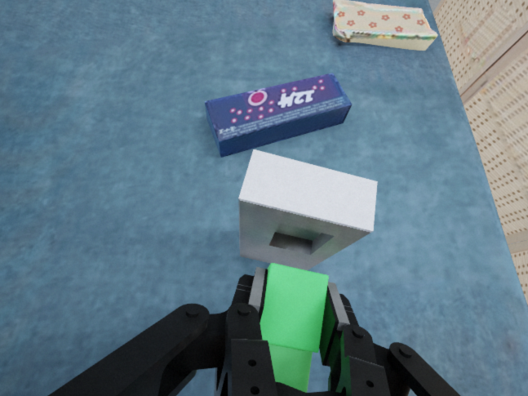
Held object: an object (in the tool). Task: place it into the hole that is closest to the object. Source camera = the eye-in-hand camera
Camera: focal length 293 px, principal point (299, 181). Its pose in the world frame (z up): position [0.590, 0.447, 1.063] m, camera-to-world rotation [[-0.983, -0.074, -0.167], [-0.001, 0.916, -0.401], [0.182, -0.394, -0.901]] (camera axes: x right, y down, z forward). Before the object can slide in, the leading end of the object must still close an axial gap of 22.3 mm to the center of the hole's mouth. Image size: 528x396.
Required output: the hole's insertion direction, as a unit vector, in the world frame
[-0.19, -0.98, 0.00]

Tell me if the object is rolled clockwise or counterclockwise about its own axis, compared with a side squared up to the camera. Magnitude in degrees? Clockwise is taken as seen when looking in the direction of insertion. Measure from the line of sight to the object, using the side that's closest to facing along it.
8° clockwise

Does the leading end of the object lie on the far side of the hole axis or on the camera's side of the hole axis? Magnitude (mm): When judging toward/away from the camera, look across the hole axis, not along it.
Can't tell exactly from this view: somewhere between 8.0 mm to the camera's side and 4.0 mm to the far side. I'd look again from closer, or from another side.

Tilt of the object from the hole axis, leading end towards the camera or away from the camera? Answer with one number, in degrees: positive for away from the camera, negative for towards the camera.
0

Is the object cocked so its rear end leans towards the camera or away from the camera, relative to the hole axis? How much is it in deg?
0°

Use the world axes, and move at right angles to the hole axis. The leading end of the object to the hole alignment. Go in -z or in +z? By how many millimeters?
Unclear from this view: probably between 9.0 mm -z and 2.0 mm +z. A closer look or another angle would help.

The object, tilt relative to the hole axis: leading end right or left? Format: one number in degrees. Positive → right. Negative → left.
0

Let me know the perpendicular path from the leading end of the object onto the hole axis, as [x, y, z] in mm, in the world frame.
[-0.5, 0.1, -4.4]

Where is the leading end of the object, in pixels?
(290, 275)

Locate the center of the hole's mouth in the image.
(297, 241)

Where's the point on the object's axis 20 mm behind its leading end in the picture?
(283, 310)

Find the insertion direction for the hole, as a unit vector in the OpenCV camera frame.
[0.19, -0.89, 0.43]

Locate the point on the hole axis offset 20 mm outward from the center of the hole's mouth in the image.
(290, 272)

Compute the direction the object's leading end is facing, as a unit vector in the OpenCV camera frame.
[0.18, -0.88, 0.43]

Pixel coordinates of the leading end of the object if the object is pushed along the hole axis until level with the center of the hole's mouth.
(297, 239)

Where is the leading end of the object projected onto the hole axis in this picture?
(290, 276)
